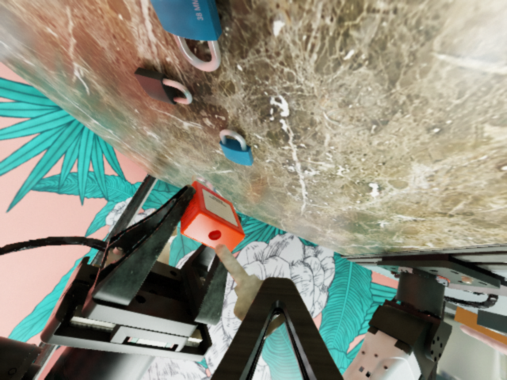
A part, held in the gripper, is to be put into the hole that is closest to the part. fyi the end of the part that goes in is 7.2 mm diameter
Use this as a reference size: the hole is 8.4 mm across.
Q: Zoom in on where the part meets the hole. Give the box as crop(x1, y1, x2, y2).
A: crop(180, 210, 280, 310)
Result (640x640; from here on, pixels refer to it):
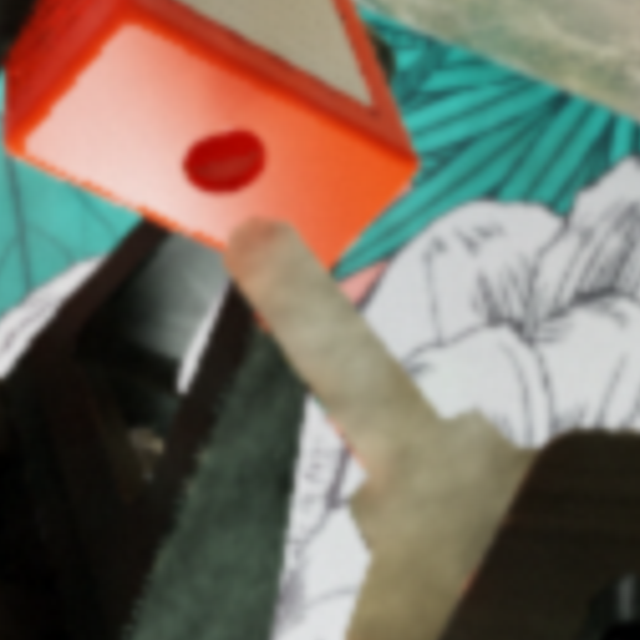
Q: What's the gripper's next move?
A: Swing the part's back end 18 deg left and 6 deg towards the camera, pivoting on its leading end. Then guide it straight in.
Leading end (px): [244, 228]
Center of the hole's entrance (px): [225, 161]
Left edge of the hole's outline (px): [183, 172]
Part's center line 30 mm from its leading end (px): [416, 463]
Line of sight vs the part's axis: 50 deg
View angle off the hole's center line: 39 deg
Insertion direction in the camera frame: [-0.29, -0.44, 0.85]
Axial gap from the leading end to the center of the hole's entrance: 10.3 mm
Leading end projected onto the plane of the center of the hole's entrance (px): [229, 161]
